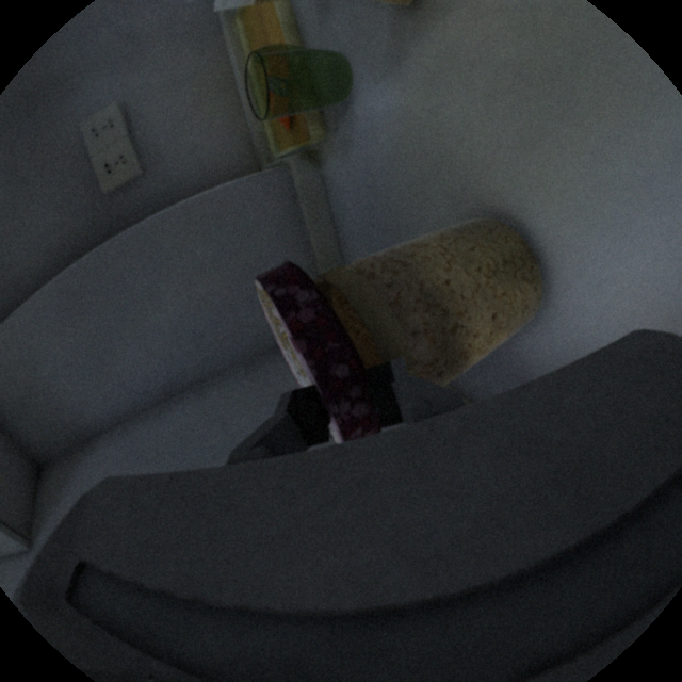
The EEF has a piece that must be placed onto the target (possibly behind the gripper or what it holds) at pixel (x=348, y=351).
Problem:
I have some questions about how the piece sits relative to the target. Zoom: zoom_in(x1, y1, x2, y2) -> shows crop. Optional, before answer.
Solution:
zoom_in(210, 140, 550, 480)
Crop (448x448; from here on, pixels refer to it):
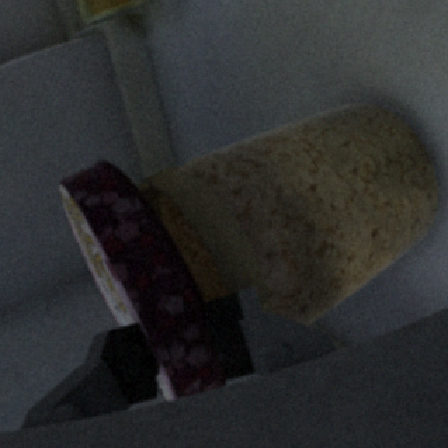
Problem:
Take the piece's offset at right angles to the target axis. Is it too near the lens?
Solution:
Yes
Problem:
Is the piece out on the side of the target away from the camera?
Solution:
No
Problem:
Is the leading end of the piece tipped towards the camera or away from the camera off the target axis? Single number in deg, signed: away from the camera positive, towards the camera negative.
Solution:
0
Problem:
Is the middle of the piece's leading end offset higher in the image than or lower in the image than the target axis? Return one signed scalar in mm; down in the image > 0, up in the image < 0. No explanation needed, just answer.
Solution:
-5.3
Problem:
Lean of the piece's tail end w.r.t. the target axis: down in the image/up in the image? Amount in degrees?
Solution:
Down, 1°
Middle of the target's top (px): (182, 279)
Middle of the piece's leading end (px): (153, 280)
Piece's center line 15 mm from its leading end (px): (121, 297)
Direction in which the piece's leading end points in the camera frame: [0.86, -0.45, 0.26]
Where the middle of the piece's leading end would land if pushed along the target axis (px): (183, 264)
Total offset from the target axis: 14.3 mm
